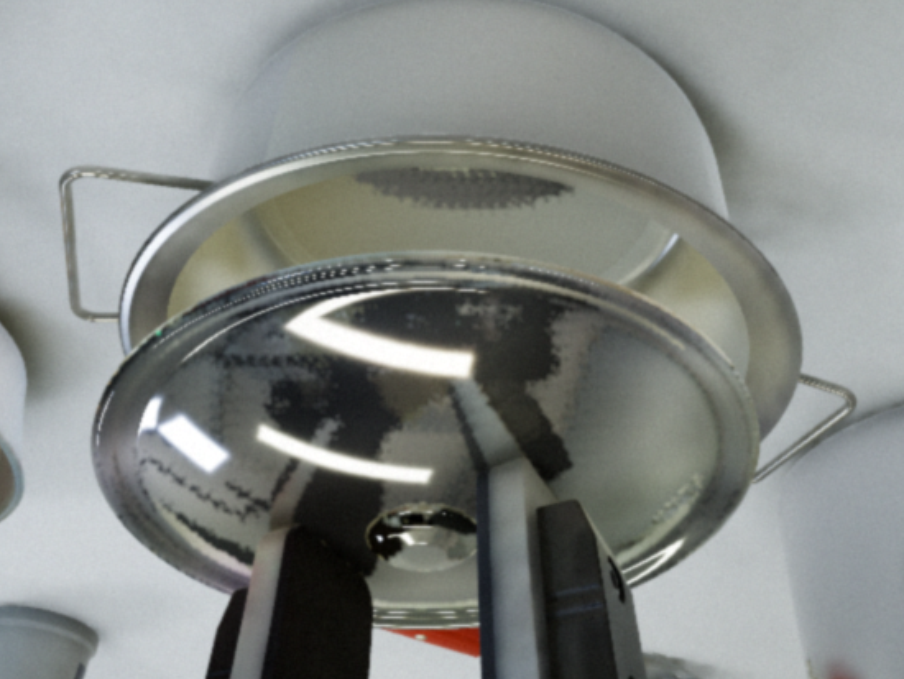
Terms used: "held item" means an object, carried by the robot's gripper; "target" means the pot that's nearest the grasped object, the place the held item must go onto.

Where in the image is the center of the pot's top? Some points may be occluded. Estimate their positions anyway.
(449, 380)
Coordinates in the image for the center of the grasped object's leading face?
(423, 477)
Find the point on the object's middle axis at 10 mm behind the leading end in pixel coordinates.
(424, 543)
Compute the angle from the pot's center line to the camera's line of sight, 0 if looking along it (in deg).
56.7 deg
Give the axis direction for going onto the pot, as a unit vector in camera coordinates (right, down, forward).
[0.09, -0.73, 0.68]
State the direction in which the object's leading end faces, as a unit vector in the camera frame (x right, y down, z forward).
[0.00, -0.68, 0.74]
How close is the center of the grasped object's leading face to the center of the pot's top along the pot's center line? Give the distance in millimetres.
14.3 mm
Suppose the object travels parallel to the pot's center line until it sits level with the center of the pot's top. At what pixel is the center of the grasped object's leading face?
(429, 391)
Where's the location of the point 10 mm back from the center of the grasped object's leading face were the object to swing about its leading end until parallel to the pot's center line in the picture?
(418, 546)
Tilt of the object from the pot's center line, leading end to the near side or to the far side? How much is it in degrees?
far side, 4.3 deg
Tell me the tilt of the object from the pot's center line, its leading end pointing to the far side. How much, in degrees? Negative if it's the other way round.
4.3
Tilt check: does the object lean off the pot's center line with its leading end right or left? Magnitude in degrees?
left, 4.7 deg
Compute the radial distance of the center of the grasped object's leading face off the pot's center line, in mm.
4.5 mm
